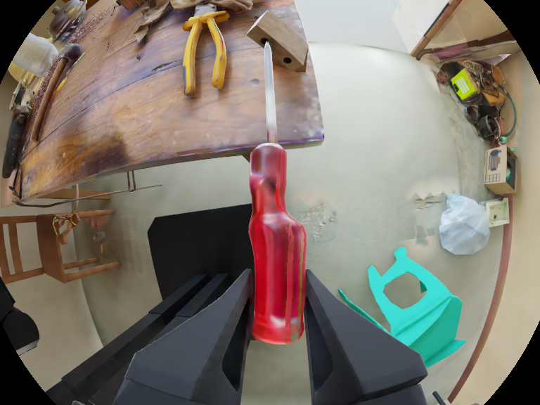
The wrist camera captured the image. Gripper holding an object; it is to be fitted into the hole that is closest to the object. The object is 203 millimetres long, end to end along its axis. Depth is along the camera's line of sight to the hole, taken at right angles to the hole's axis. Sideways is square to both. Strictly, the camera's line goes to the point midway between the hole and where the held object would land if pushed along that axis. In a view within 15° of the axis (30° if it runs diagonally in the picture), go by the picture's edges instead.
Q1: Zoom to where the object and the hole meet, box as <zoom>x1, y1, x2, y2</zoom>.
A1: <zoom>220, 0, 320, 100</zoom>
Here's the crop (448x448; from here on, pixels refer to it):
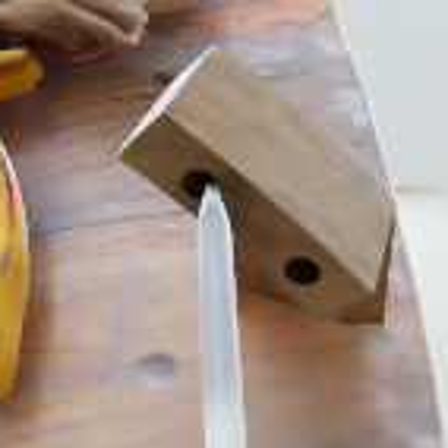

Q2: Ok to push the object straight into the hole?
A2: Not yet. Swing the object's back end 16.0° left, pivoting on its leading end. Shift the object 2.1 mm left and 1.6 mm farther from the camera. Then slide it straight in.

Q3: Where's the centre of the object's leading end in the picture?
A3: (211, 188)

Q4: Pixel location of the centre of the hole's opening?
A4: (199, 184)

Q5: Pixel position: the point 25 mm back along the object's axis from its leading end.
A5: (213, 274)

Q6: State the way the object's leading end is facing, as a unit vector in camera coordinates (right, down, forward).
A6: [-0.02, -0.99, 0.15]

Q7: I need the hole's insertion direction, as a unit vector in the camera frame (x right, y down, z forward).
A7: [0.24, -0.94, 0.25]

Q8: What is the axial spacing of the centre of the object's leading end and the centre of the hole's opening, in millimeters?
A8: 1.8

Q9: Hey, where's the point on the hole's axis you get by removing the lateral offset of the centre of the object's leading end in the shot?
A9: (196, 189)

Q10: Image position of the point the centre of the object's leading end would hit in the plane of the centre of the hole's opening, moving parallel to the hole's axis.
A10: (213, 183)

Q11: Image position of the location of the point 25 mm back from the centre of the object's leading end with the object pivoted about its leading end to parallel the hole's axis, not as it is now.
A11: (172, 259)
